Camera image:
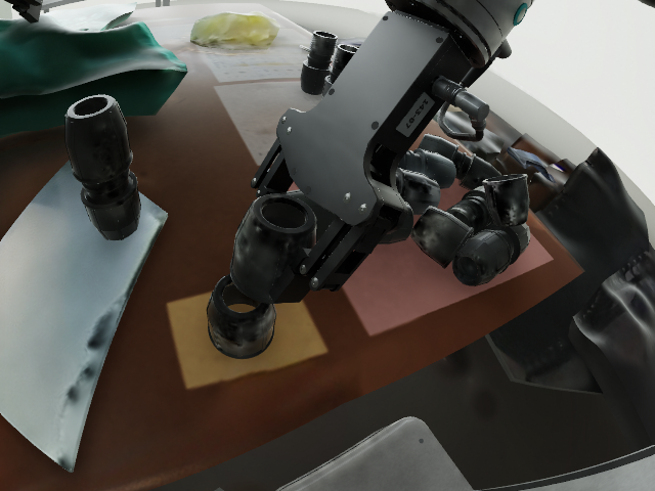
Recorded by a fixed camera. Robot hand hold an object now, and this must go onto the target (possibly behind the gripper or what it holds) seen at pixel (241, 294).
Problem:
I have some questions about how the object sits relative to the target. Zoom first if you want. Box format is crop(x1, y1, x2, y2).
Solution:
crop(170, 160, 360, 350)
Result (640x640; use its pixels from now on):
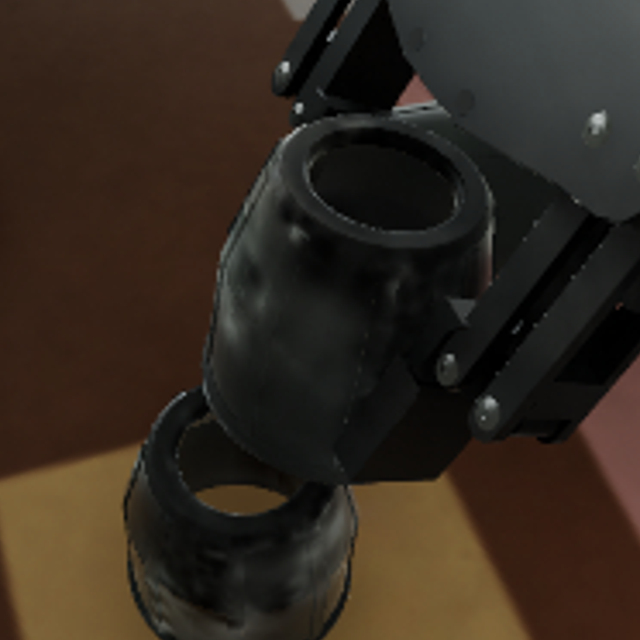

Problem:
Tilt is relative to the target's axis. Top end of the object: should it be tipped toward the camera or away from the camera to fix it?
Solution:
toward

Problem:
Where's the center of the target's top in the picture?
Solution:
[242, 453]

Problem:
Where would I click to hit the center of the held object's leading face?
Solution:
[332, 380]

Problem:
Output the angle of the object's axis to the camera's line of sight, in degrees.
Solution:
43

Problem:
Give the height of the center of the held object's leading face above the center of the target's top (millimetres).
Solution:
6.3

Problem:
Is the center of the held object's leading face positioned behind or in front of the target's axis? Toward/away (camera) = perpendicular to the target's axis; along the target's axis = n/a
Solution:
behind

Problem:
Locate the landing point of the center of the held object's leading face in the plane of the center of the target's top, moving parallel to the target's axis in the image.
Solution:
[329, 399]

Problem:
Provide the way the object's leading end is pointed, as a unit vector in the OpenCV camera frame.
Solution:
[-0.29, 0.71, 0.64]

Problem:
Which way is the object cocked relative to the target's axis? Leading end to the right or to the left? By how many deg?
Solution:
4 degrees left
